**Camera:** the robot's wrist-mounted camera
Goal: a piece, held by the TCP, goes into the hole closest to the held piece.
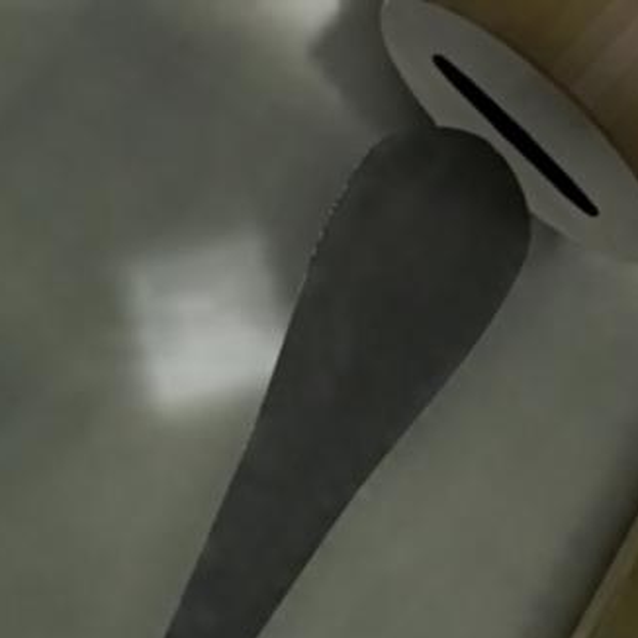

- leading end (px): (482, 141)
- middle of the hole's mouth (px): (516, 136)
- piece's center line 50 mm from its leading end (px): (276, 513)
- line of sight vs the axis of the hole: 73°
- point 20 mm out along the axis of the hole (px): (402, 259)
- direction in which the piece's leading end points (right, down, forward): [0.48, -0.85, 0.24]
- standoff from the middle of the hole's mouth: 5 mm
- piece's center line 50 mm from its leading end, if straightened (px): (186, 461)
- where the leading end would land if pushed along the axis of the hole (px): (512, 109)

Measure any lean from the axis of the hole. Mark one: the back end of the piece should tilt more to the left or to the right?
left

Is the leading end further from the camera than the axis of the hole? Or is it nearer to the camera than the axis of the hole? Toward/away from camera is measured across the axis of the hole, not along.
nearer

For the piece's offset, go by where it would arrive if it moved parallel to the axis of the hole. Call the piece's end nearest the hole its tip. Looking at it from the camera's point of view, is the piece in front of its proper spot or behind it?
front

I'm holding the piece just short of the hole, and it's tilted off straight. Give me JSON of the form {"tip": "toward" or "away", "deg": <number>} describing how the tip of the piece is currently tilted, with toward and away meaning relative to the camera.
{"tip": "away", "deg": 14}
